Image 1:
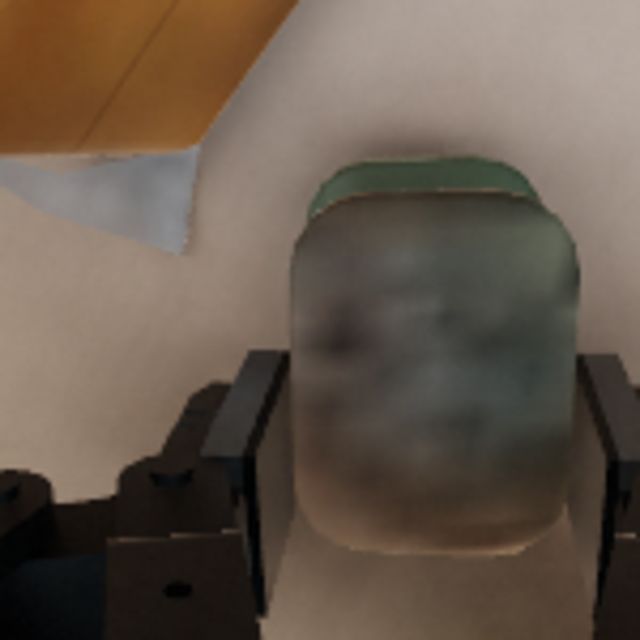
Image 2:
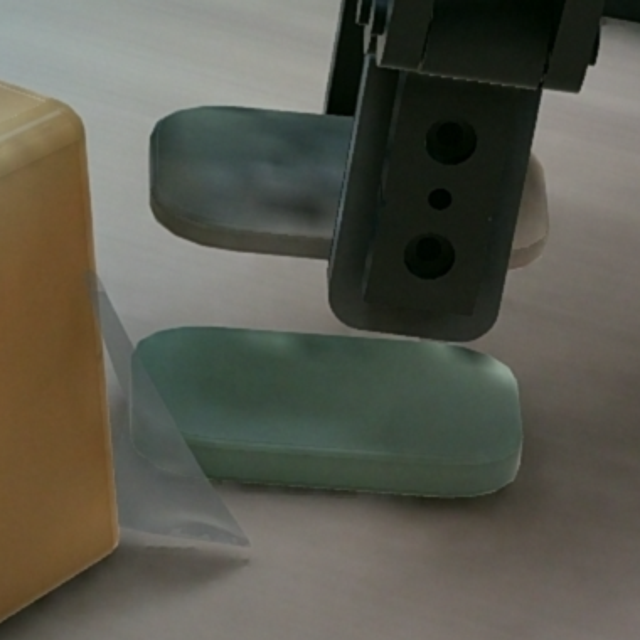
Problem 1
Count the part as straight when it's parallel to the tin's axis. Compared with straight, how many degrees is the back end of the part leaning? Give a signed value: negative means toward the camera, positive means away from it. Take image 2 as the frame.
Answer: -4°
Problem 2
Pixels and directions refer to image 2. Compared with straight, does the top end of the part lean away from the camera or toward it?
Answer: toward
